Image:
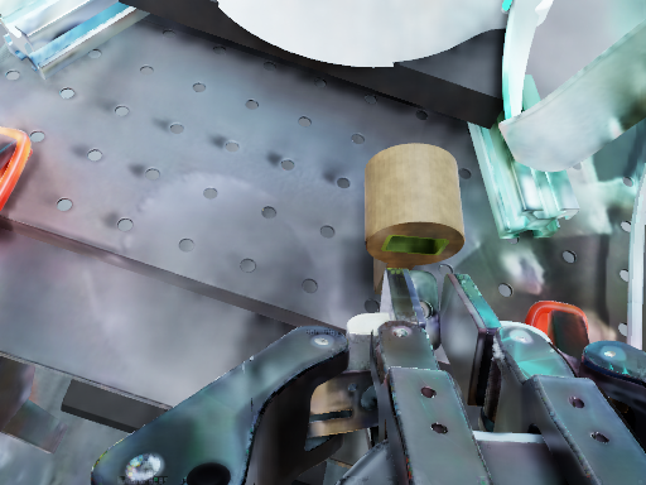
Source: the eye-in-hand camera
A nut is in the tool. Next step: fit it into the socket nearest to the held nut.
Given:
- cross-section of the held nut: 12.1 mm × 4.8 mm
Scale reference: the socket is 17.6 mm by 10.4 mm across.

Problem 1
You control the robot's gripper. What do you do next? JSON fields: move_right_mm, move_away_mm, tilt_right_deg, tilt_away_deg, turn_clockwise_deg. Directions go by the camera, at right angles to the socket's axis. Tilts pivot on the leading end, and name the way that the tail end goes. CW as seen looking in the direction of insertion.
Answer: {"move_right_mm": 0.0, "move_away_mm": -2.3, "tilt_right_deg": 0, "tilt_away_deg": -6, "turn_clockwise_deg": -2}

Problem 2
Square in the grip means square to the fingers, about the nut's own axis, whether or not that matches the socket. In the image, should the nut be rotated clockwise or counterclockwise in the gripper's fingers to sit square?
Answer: counterclockwise

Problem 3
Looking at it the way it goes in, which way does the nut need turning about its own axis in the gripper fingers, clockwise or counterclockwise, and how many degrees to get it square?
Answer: 8.9° counterclockwise

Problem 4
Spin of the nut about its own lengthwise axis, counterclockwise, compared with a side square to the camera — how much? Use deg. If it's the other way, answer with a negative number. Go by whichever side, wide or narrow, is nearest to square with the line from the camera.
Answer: -20.6
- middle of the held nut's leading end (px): (416, 272)
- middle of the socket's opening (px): (414, 245)
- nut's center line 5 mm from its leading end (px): (417, 287)
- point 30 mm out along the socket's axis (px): (420, 334)
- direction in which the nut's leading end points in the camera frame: [0.00, -0.93, 0.37]
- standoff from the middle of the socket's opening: 9 mm
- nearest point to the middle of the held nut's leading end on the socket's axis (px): (416, 269)
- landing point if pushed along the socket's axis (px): (414, 248)
